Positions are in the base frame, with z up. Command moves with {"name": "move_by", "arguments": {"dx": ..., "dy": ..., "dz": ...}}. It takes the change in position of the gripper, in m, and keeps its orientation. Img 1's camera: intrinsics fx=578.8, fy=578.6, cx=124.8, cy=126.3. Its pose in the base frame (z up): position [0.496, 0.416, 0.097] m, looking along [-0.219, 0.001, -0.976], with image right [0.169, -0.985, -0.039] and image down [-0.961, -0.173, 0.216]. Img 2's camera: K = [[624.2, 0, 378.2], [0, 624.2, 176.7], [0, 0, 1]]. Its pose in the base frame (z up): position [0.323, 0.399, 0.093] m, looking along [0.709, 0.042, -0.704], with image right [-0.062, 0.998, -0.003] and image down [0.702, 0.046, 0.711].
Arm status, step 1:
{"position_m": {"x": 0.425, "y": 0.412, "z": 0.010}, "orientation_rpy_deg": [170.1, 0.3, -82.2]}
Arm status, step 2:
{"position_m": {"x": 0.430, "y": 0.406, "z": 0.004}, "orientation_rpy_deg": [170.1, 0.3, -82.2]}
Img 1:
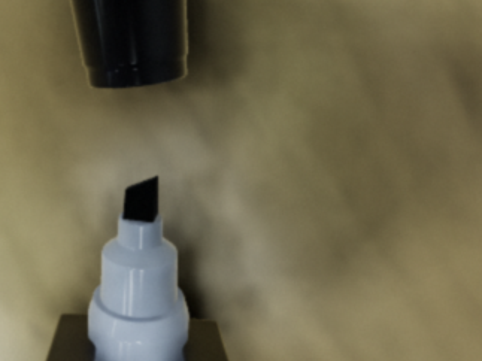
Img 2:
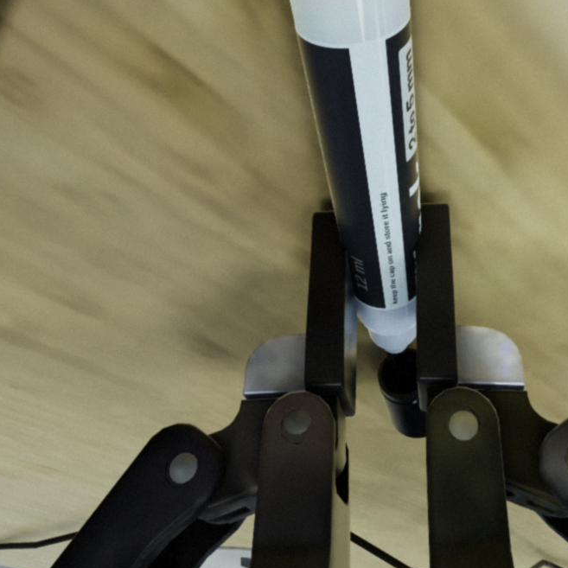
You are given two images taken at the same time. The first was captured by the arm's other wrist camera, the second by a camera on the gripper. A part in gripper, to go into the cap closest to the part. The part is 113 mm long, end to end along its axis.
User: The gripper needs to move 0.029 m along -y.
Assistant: {"name": "move_by", "arguments": {"dx": 0.000, "dy": -0.029, "dz": 0.000}}

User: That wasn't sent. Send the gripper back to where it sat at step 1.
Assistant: {"name": "move_by", "arguments": {"dx": -0.005, "dy": 0.006, "dz": 0.006}}
